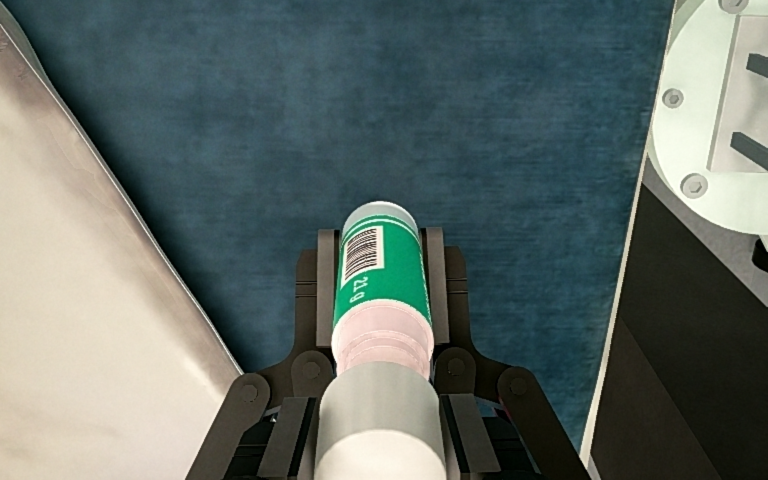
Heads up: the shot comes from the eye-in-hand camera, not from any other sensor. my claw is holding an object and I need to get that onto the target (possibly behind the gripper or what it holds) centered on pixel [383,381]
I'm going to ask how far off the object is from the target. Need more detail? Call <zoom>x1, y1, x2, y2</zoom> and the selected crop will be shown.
<zoom>300, 280, 500, 480</zoom>
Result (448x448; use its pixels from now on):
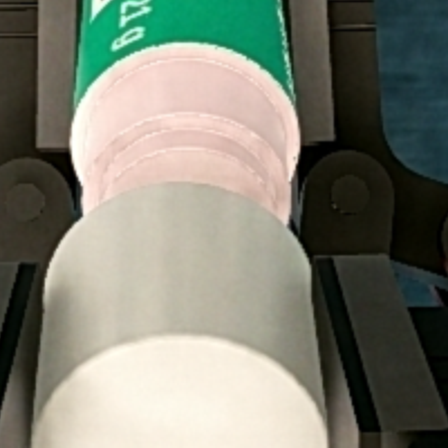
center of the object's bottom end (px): [179, 297]
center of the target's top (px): [187, 227]
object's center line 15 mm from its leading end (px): [179, 395]
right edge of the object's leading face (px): [314, 294]
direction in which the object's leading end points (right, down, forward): [-0.01, -0.37, 0.93]
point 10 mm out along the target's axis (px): [189, 284]
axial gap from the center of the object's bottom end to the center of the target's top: 12 mm
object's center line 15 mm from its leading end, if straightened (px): [182, 400]
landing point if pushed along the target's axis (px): [177, 225]

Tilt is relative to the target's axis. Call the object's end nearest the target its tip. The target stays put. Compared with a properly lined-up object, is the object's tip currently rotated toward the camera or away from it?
The tip is rotated 2.1° away from the camera.

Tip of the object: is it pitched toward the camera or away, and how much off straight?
Away, 2.1°
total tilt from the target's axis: 2.3°
